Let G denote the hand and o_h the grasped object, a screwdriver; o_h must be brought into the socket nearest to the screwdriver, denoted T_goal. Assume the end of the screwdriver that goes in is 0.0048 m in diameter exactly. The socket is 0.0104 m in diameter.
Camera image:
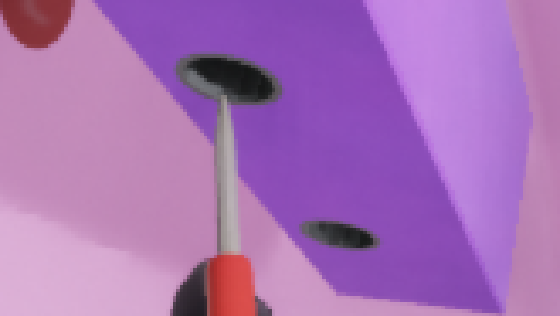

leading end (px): [222, 98]
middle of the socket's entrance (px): [228, 80]
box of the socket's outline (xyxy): [183, 57, 273, 102]
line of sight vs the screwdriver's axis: 50°
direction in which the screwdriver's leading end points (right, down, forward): [0.02, -0.82, 0.57]
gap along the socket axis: 1 mm
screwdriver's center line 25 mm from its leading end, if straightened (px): [170, 305]
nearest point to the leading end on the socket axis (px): [226, 86]
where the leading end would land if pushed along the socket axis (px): [224, 92]
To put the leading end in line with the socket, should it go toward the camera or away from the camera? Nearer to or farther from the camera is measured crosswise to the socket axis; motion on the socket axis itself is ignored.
toward
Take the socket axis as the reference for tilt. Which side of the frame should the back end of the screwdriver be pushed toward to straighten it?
Left
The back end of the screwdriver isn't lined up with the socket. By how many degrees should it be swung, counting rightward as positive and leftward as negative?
-13°
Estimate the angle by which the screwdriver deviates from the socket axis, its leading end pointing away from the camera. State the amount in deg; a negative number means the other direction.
16
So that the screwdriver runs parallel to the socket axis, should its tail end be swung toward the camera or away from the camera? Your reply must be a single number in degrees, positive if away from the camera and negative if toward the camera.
16
